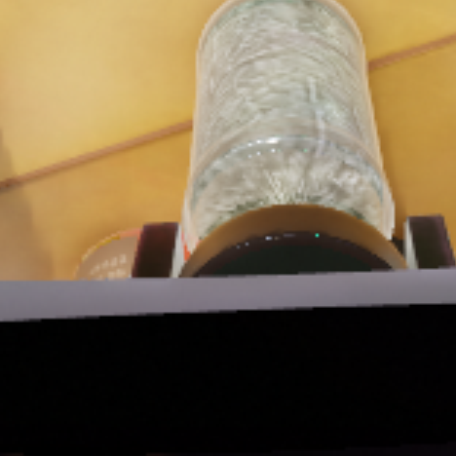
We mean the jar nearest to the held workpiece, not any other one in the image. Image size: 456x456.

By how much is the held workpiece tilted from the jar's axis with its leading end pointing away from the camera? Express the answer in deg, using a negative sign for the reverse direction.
14.2

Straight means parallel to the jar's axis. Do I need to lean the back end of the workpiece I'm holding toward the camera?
No.

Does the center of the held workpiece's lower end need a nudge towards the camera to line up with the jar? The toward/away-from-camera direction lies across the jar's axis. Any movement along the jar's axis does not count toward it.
No

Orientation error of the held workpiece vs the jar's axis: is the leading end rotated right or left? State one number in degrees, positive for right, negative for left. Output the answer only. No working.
1.1
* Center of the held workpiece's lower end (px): x=295, y=316
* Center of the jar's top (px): x=288, y=228
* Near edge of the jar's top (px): x=283, y=140
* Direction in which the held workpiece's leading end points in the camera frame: [0.01, -0.34, 0.94]
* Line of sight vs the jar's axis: 38.6°
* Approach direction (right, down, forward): [-0.02, -0.56, 0.83]
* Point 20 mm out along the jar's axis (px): x=291, y=293
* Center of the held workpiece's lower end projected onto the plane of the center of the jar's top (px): x=290, y=210
